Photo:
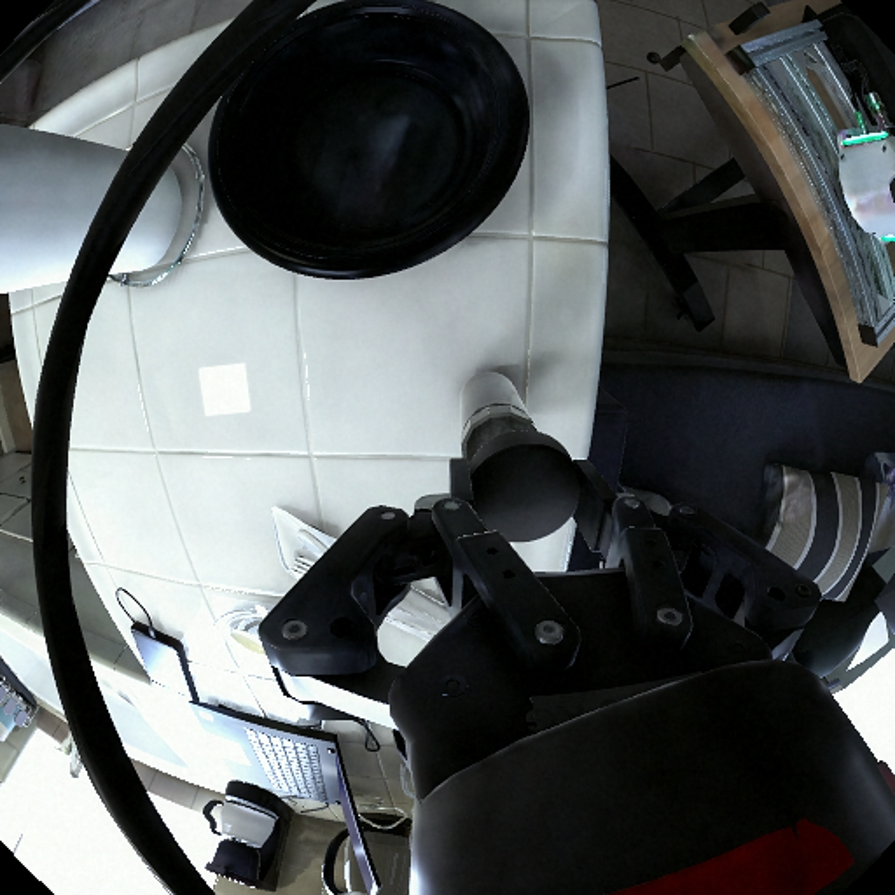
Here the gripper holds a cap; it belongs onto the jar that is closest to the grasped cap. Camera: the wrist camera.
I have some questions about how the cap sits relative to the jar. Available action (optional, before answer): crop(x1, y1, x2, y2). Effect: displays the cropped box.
crop(430, 370, 620, 560)
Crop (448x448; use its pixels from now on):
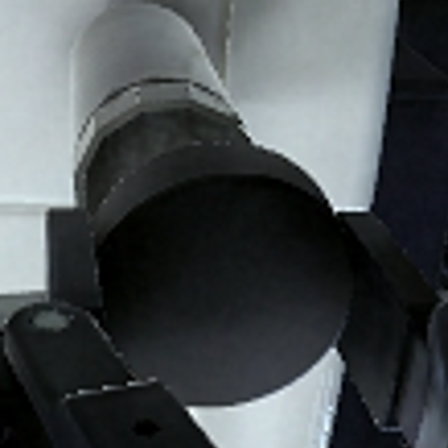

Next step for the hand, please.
Tilt the cap's rear end 4 degrees closer to the camera, pivoting on its leading end. Move the cap 4.0 mm left. Then guide it straight on.
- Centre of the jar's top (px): (169, 191)
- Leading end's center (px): (211, 261)
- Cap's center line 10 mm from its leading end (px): (220, 293)
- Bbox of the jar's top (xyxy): [73, 98, 262, 276]
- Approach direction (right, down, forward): [0.02, -0.39, 0.92]
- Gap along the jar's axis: 33.1 mm
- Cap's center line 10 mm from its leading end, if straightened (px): (220, 289)
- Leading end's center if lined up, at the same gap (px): (189, 268)
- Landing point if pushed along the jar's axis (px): (188, 184)
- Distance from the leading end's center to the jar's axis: 4.1 mm
